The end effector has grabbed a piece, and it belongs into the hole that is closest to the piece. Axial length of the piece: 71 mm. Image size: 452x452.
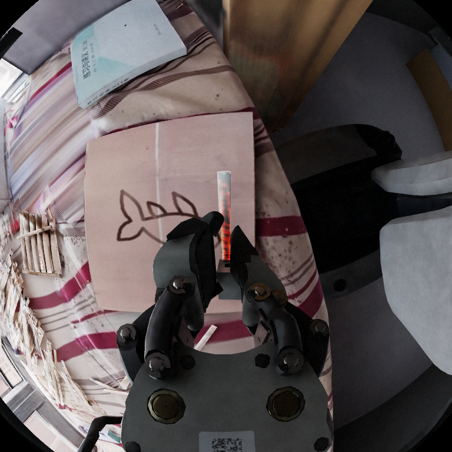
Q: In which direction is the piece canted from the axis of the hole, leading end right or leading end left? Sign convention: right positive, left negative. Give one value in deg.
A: -1.0

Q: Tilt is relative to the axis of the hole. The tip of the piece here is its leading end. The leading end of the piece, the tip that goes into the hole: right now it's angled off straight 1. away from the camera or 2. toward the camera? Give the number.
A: 1

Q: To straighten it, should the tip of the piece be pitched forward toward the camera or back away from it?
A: The tip should be pitched forward toward the camera.

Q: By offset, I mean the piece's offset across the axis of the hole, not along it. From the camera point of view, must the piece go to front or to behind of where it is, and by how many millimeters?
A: To front, 2.4 mm

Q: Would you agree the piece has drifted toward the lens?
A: No

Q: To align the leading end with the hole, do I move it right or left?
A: Right

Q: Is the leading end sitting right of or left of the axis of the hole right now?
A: Left

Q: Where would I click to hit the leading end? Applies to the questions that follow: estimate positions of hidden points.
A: (226, 261)

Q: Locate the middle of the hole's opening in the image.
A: (231, 265)

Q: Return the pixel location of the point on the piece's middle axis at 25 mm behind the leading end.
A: (225, 238)

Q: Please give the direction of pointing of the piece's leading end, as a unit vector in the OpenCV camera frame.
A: [0.02, 0.74, 0.68]

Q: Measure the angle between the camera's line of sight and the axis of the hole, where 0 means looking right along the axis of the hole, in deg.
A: 56.3°

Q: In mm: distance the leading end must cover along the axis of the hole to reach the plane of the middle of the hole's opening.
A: 1.5 mm

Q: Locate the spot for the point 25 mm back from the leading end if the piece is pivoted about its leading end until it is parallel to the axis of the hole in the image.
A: (224, 230)

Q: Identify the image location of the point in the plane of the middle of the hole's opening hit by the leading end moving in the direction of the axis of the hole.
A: (226, 263)

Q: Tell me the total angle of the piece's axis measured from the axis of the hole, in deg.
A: 20.2°
